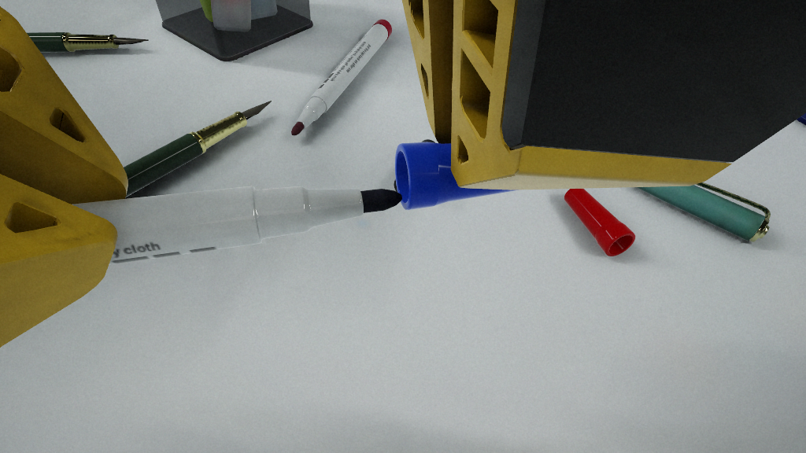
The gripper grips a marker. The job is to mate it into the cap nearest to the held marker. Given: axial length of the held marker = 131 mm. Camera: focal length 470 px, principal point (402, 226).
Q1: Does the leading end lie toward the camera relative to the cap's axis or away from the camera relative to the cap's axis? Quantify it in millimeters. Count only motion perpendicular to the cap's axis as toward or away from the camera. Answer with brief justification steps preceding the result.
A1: Leading end at (401, 197), cap at (402, 177)
Gap along the axis ≈ 0.5 mm
Pushed straight in, it lands at (404, 196)
Its miss has a component of 0.1 px away from the camera
Scale that way ≈ 1.07 px/mm
Offset = 0.1 / 1.07 = 0.1 mm
=> away, 0.1 mm
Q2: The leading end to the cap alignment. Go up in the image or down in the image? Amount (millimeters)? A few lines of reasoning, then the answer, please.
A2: Leading end at (401, 197), cap at (402, 177)
Gap along the axis ≈ 0.5 mm
Pushed straight in, it lands at (404, 196)
Its miss has a component of 19.9 px down in the image
Scale that way ≈ 4.81 px/mm
Offset = 19.9 / 4.81 = 4.1 mm
=> up, 4.1 mm
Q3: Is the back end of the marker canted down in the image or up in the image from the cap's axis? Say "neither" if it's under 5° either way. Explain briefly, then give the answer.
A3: Leading end at (401, 197)
30 mm back along its center line: (252, 215)
If it were straight, that would be at (252, 213)
The difference has a component of 1.9 px down in the image
At about 5.12 px/mm, that's 1.9 / 5.12 = 0.4 mm
Its back end leans asin(0.4 / 30) = 1° that way, so its leading end points up in the image
=> neither
